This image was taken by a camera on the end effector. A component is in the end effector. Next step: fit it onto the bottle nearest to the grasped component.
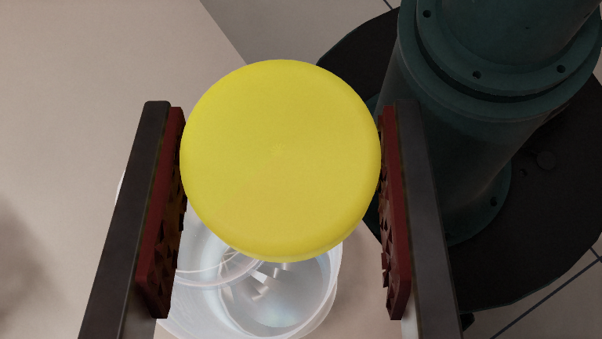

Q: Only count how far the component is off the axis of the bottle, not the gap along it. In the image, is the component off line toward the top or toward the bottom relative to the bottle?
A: Toward the top
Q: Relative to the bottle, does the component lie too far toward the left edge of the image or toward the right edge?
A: It lies too far toward the right edge.
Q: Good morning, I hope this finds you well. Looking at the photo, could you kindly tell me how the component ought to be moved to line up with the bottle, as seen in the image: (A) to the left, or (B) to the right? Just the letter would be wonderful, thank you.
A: A
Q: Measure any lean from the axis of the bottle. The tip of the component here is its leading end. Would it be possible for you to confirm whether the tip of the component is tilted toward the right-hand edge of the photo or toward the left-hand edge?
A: It is tilted toward the left-hand edge.
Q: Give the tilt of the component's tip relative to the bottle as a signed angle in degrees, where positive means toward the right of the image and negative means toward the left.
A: -1.8°
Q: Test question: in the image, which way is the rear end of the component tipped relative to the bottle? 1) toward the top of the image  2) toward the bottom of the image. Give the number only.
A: 2
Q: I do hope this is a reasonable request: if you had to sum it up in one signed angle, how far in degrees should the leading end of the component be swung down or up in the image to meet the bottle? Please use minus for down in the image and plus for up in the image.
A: -3.2°
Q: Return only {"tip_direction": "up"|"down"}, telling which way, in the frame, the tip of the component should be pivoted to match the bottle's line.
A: {"tip_direction": "down"}
